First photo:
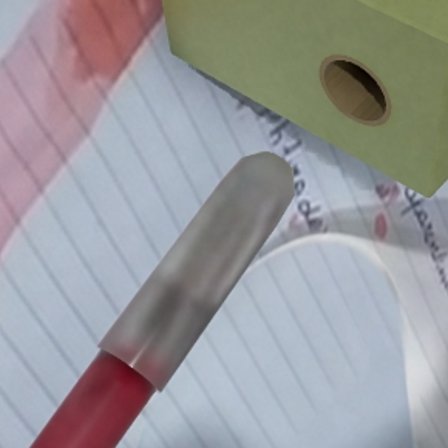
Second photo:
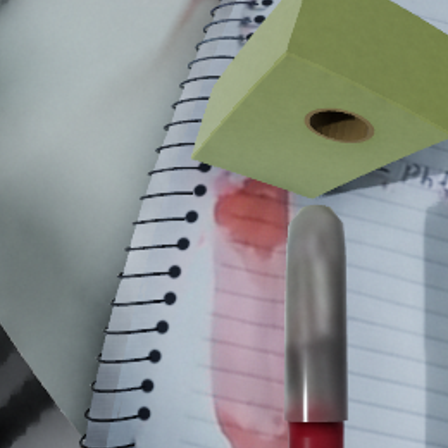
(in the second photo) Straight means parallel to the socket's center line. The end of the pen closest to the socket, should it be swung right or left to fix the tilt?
It should be swung right.
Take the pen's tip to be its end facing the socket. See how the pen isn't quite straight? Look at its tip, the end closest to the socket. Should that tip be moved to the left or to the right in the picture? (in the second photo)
Right
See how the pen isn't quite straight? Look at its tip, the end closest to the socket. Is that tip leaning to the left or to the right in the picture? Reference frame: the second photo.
Left
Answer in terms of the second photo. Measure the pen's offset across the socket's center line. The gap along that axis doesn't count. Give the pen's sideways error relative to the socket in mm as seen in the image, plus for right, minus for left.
-1 mm
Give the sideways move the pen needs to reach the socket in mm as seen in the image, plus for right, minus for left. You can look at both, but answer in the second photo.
+1 mm
